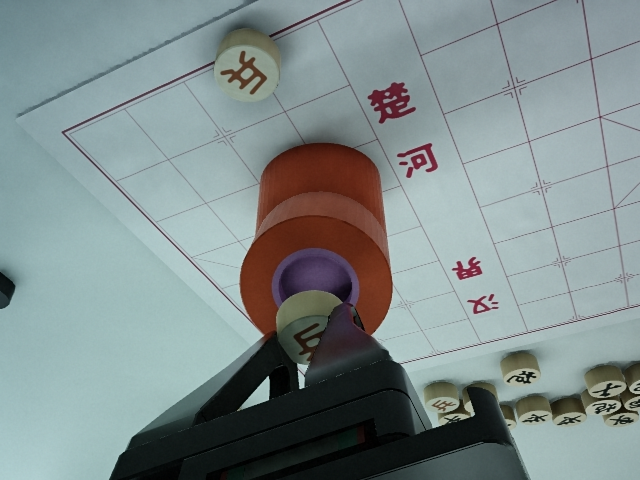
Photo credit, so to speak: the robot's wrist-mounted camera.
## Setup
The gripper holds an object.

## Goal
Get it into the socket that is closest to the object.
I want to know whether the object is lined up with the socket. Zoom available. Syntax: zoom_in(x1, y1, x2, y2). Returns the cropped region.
zoom_in(260, 200, 430, 370)
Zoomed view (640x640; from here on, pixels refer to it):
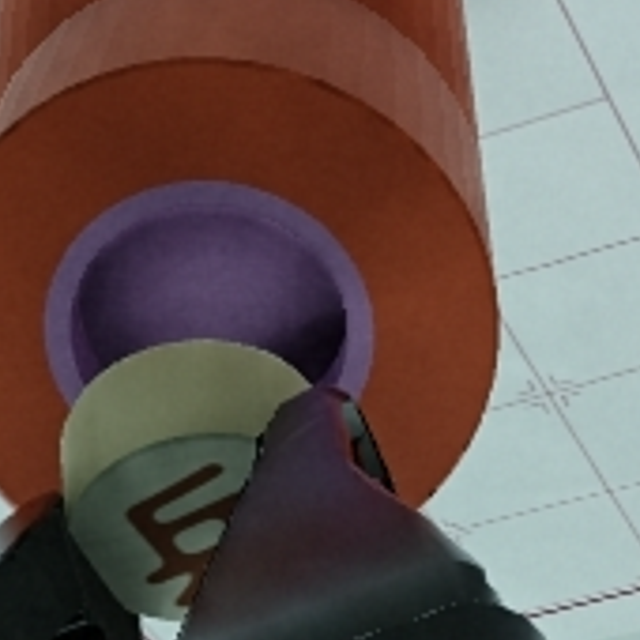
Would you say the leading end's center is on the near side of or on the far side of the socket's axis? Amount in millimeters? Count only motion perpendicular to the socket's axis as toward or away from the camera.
Far side, 3.3 mm
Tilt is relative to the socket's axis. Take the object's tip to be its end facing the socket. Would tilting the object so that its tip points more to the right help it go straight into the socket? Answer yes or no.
yes
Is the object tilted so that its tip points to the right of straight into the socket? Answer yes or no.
no
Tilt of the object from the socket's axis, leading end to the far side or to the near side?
Near side
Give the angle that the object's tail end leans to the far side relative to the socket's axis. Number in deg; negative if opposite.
16
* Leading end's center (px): x=194, y=433
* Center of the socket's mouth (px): x=208, y=335
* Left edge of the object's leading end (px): x=61, y=429
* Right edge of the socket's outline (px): x=346, y=358
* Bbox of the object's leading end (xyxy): [61, 334, 325, 525]
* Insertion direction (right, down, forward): [0.07, -0.35, 0.94]
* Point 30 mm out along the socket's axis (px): x=182, y=483
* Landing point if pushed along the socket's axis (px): x=205, y=365
